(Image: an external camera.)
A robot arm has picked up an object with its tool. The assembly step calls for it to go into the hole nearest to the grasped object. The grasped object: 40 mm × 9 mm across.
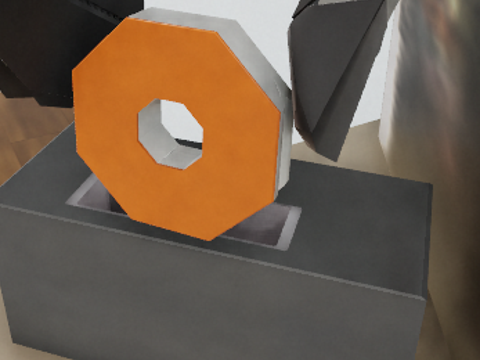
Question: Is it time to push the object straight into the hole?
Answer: Not yet. Swing the object's top 2° left and 5° to the near side, pivoting on its bottom. Twist it 5° counterclockwise, as seen from its top. Shift the object 11 mm to the far side. Then guide it straight in.

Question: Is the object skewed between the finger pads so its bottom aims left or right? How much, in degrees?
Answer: 0°

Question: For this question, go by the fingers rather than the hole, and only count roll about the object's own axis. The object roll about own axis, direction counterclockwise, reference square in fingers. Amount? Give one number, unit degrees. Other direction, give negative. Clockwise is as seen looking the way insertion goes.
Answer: -6
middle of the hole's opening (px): (183, 205)
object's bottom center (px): (179, 218)
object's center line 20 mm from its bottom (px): (180, 125)
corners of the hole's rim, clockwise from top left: (105, 171), (291, 207), (276, 246), (75, 203)
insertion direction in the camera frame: [-0.03, 0.88, 0.47]
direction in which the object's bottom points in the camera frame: [-0.05, 0.92, 0.39]
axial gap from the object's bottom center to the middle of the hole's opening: 5 mm
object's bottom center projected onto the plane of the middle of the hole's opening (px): (180, 239)
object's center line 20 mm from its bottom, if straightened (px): (176, 129)
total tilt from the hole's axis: 5°
